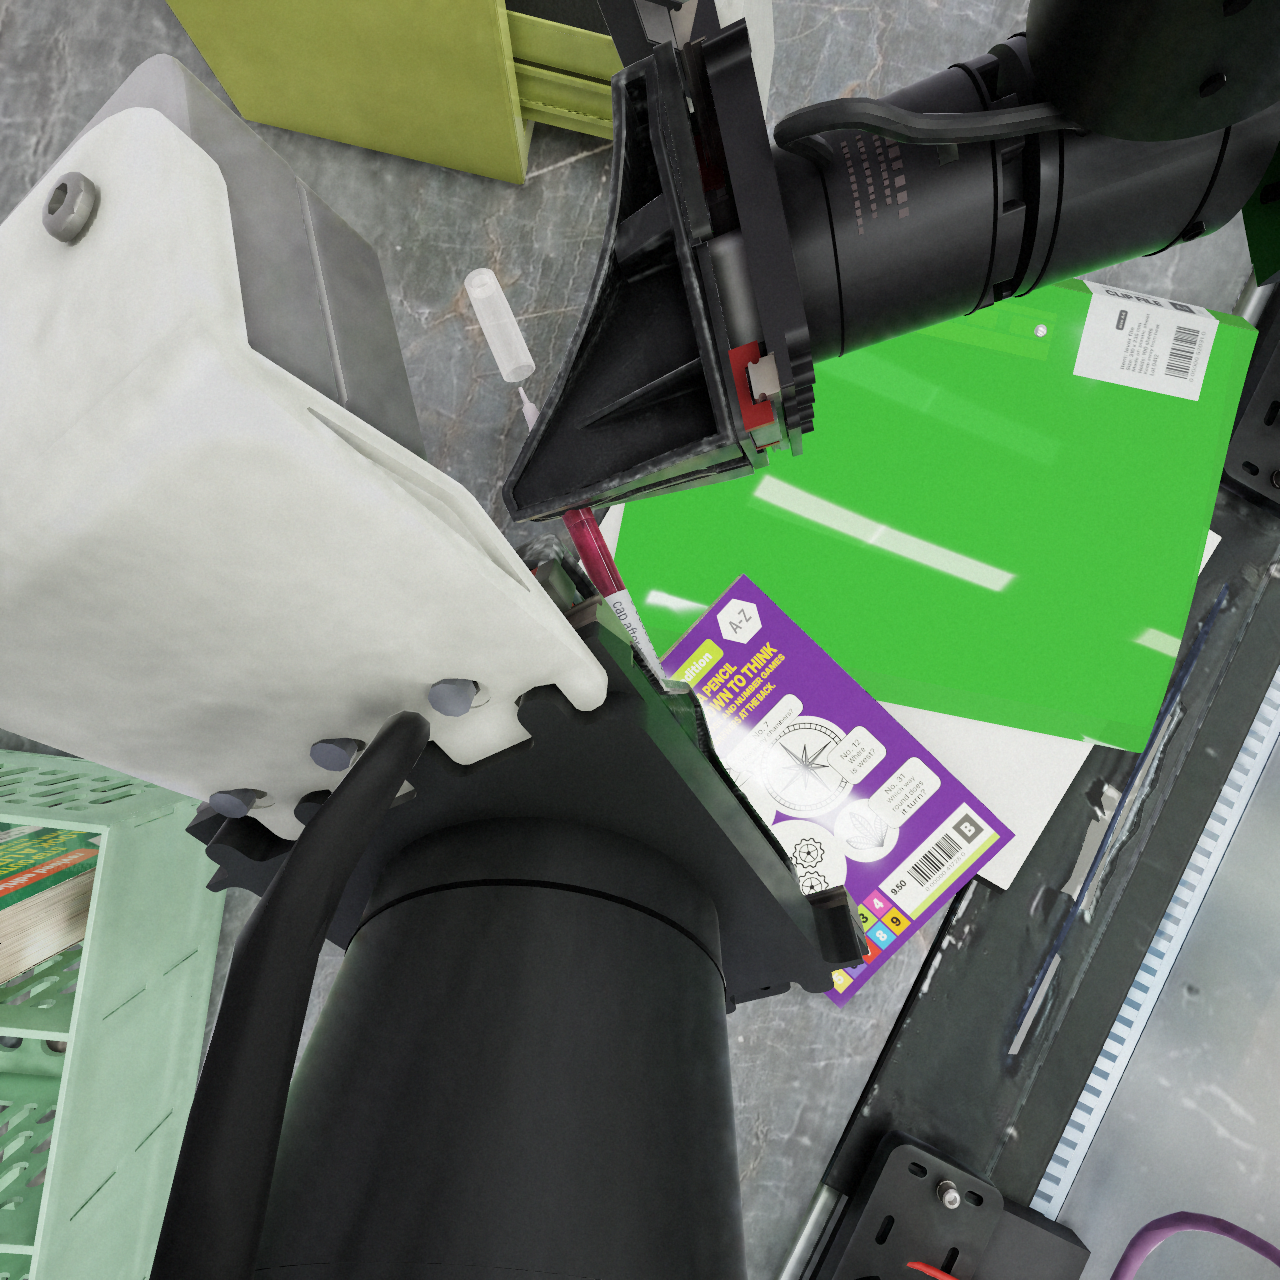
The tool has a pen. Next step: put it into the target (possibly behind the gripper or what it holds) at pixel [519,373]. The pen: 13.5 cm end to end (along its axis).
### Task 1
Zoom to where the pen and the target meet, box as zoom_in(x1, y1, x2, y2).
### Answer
zoom_in(470, 350, 570, 450)
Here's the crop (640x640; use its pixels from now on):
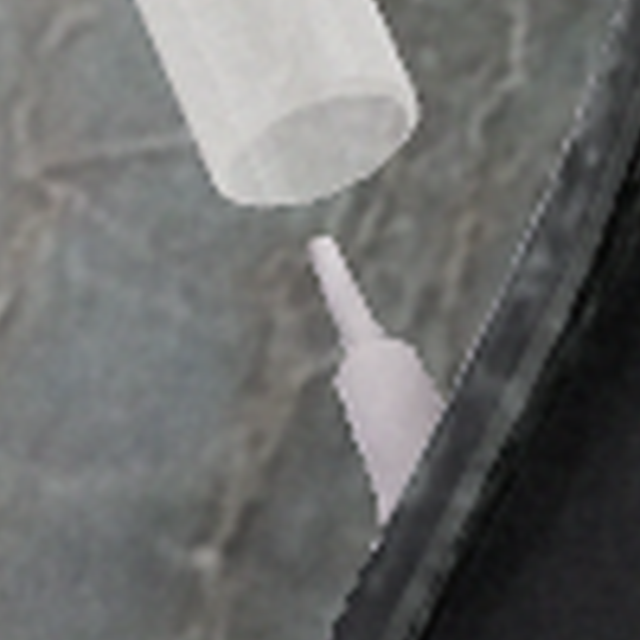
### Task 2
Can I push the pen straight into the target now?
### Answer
Yes. It's lined up and straight, so push it straight in.
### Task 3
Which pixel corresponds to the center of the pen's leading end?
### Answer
(319, 243)
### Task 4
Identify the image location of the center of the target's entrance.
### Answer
(318, 149)
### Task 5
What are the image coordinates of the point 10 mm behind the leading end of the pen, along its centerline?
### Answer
(397, 416)
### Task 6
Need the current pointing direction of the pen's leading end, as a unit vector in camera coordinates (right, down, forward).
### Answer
[-0.41, -0.91, 0.02]
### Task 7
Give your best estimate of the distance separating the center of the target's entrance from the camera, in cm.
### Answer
22.5 cm
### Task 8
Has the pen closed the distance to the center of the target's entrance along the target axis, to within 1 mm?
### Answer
No
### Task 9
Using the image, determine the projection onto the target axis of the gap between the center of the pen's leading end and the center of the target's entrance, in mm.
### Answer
4.1 mm
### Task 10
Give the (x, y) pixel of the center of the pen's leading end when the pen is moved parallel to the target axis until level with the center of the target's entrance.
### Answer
(288, 171)
